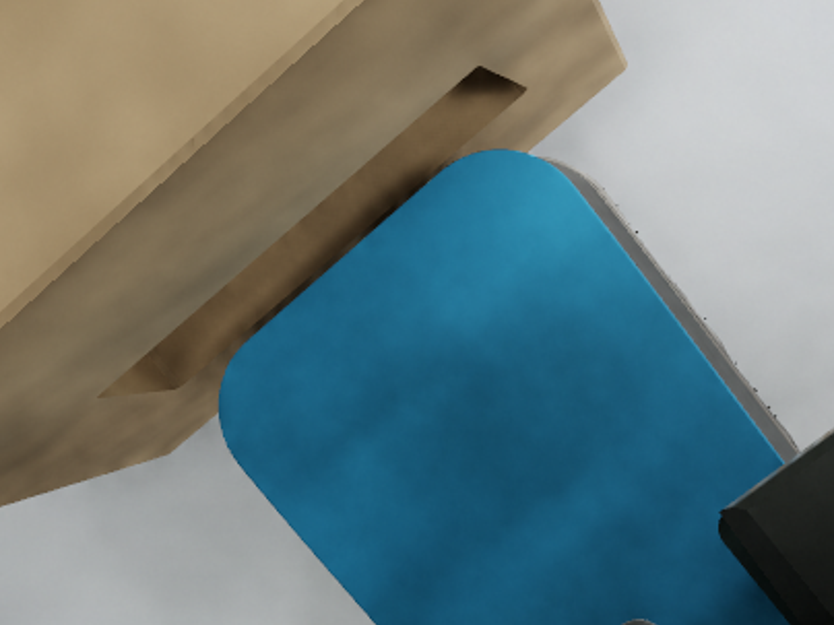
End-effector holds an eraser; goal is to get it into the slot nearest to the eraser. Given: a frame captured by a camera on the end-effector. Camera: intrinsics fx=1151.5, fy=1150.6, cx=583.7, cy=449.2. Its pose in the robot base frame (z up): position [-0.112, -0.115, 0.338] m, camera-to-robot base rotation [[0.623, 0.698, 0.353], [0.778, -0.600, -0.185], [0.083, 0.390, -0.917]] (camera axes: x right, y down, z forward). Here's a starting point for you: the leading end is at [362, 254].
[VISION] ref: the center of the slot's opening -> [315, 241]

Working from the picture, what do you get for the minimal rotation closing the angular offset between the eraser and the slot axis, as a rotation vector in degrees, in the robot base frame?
[0, 0, 0]
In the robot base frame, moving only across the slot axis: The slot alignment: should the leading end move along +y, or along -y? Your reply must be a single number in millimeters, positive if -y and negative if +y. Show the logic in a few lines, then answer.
Move right ≈ -3.2 mm, along [0.08, 0.97, -0.23]
Move to the far side ≈ -7.4 mm, along [0.31, -0.24, -0.92]
y: -3.2 × 0.97 + -7.4 × -0.24 = -1.3 mm
=> 1.3
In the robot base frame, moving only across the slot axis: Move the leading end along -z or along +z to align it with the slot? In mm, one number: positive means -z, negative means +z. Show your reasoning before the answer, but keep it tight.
Move right ≈ -3.2 mm, along [0.08, 0.97, -0.23]
Move to the far side ≈ -7.4 mm, along [0.31, -0.24, -0.92]
z: -3.2 × -0.23 + -7.4 × -0.92 = 7.5 mm
=> -7.5
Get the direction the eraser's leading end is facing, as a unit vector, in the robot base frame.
[-0.94, -0.01, -0.33]
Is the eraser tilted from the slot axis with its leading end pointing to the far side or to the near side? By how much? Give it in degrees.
Far side, 1 degree
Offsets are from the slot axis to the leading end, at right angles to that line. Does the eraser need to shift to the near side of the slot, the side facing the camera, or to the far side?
near
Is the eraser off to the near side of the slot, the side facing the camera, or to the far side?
far
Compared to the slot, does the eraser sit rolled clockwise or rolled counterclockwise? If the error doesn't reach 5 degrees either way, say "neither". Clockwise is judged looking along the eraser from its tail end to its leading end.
neither
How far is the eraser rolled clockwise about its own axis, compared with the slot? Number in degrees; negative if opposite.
-1
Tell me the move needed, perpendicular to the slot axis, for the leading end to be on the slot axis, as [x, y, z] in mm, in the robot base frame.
[-2.6, -1.3, 7.6]
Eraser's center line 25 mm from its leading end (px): [498, 425]
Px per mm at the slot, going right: 9.3
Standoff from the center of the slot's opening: 2.5 mm
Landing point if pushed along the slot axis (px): [348, 237]
